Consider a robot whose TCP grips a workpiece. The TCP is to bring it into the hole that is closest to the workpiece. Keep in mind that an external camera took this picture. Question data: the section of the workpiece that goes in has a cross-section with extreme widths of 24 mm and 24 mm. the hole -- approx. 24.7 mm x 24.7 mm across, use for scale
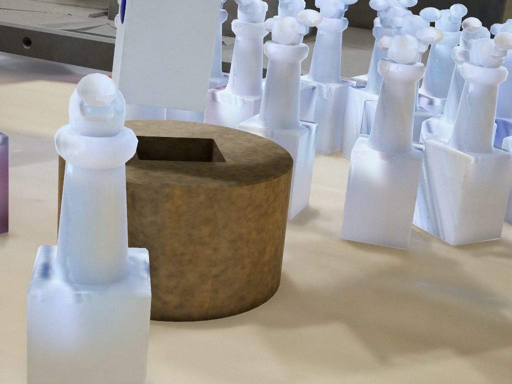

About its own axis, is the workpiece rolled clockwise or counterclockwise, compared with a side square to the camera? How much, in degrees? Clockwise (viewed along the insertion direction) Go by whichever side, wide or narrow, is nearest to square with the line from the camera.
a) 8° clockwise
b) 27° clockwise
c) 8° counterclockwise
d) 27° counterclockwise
c
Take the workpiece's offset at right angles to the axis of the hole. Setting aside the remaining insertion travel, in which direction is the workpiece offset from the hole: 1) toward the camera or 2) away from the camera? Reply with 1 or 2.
1
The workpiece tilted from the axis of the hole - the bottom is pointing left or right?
Left
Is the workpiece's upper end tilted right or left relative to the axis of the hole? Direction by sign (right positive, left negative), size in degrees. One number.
4
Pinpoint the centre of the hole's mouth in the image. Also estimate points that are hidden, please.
(178, 148)
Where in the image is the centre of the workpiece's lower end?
(156, 97)
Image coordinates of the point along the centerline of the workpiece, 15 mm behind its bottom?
(163, 44)
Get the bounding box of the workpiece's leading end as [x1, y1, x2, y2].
[110, 82, 205, 113]
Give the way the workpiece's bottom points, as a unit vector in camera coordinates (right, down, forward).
[-0.16, 0.93, 0.33]
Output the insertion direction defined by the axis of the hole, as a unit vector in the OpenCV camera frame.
[-0.09, 0.94, 0.32]
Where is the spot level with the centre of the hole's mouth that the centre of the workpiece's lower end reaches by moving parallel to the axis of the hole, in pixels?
(153, 151)
